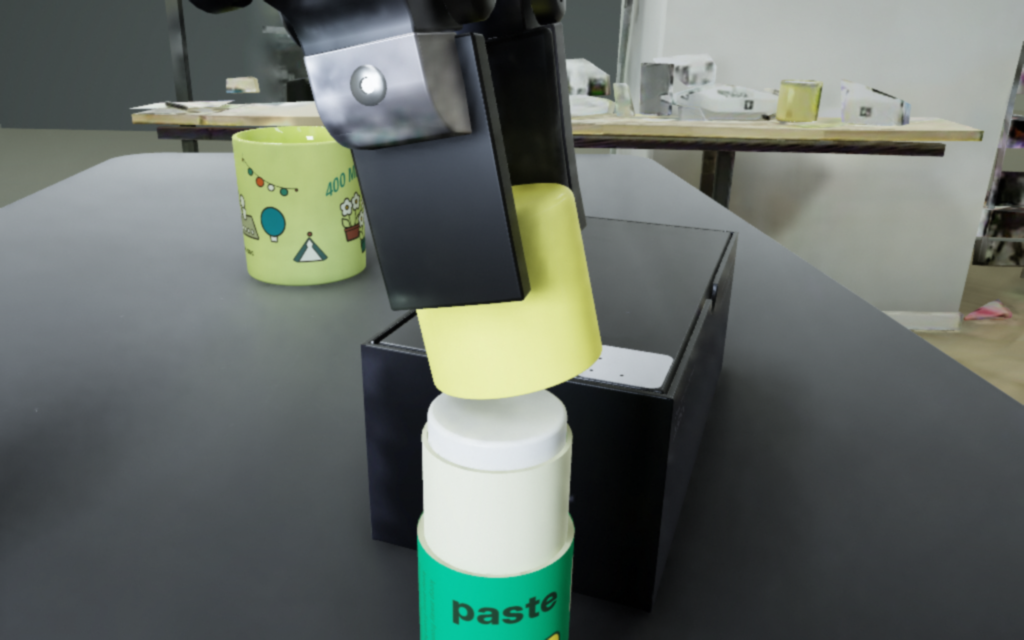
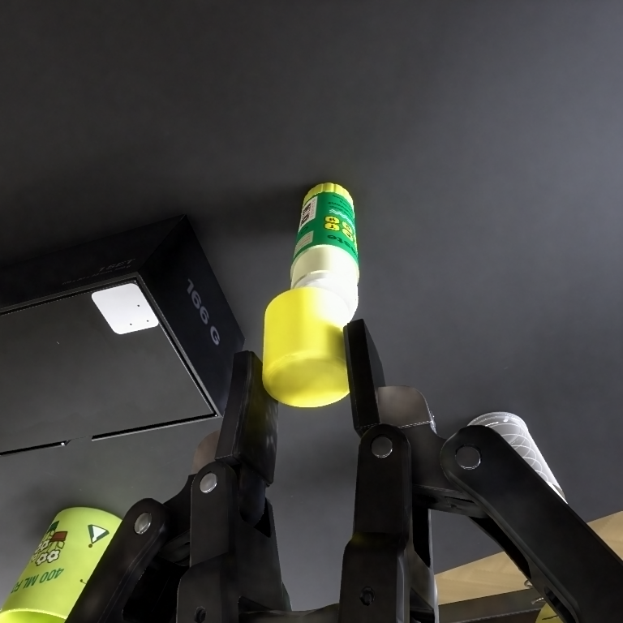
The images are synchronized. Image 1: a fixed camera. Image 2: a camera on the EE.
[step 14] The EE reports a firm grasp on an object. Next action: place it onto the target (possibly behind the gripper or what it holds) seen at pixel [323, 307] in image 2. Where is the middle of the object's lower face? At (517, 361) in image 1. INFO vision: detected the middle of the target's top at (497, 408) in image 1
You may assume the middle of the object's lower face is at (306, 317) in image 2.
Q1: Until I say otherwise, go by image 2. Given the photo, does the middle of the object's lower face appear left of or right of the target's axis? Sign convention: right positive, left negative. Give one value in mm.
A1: -6
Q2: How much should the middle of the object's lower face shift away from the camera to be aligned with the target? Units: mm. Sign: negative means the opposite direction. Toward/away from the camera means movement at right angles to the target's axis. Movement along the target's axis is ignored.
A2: 0
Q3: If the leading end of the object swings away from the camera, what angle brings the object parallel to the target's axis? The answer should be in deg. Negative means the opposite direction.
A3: 12
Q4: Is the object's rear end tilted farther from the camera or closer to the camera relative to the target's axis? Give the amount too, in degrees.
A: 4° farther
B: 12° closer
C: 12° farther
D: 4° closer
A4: C
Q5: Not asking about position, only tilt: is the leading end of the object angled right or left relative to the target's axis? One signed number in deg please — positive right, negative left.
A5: -6
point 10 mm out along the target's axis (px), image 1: (498, 356)
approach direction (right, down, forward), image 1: [-0.02, 0.93, 0.36]
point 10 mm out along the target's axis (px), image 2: (322, 322)
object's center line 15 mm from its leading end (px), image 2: (308, 349)
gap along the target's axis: 7 mm
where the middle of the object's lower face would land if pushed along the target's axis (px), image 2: (307, 307)
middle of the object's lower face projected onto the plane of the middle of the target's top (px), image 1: (516, 396)
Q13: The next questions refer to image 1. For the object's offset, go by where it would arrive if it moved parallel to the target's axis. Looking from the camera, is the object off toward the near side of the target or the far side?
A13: Far side
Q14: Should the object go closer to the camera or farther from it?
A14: Closer
